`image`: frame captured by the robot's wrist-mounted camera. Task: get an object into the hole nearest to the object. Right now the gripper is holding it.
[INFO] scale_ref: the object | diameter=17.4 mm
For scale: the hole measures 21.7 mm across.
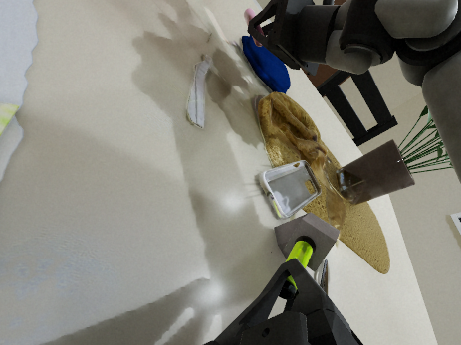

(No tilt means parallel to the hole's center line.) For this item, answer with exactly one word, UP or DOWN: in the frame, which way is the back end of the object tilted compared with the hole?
DOWN

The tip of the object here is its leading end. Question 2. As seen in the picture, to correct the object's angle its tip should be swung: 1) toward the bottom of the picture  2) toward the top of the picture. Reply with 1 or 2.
1

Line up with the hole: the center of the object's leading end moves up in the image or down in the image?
down

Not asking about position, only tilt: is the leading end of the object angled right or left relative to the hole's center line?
right

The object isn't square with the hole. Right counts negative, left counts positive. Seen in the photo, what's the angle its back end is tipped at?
5°
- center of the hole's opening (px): (304, 246)
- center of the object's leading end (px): (304, 247)
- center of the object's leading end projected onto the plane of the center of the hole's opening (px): (306, 244)
